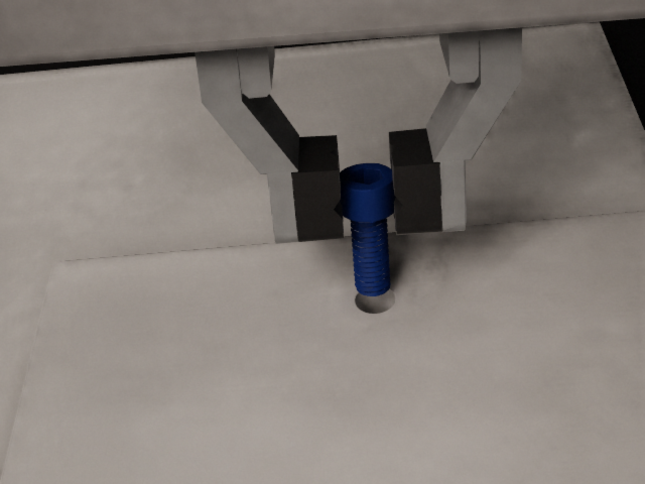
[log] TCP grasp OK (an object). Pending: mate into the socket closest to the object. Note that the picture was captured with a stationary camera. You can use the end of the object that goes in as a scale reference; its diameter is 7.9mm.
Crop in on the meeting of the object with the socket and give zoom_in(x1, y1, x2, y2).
zoom_in(270, 130, 490, 350)
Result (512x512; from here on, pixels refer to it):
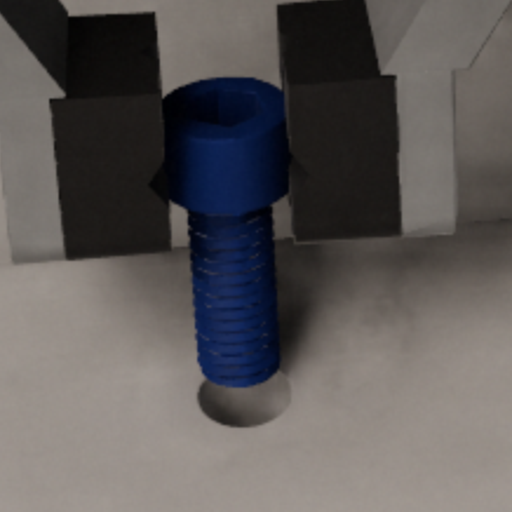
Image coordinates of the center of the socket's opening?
[244, 393]
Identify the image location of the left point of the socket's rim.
[198, 397]
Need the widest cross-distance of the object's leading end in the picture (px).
83 px
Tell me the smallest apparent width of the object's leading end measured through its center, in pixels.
46 px
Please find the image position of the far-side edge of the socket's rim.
[242, 362]
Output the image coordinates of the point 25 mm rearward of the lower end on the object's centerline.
[225, 133]
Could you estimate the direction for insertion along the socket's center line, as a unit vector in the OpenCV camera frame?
[0.10, 0.76, 0.64]
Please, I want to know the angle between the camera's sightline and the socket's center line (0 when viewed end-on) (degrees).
46.9°
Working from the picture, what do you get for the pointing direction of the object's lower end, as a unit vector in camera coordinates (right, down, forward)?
[0.07, 0.85, 0.51]
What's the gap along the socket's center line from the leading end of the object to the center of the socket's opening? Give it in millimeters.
2 mm
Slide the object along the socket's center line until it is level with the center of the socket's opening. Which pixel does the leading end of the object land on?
[240, 376]
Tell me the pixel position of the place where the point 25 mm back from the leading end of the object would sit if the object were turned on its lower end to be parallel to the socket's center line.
[220, 158]
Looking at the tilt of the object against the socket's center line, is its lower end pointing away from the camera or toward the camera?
toward
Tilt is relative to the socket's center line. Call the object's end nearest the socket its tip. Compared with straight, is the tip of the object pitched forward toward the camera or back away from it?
The tip is pitched forward toward the camera.
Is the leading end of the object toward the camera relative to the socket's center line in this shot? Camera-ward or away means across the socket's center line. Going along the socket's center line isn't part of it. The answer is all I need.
no
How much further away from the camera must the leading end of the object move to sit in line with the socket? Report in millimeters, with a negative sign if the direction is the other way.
-3
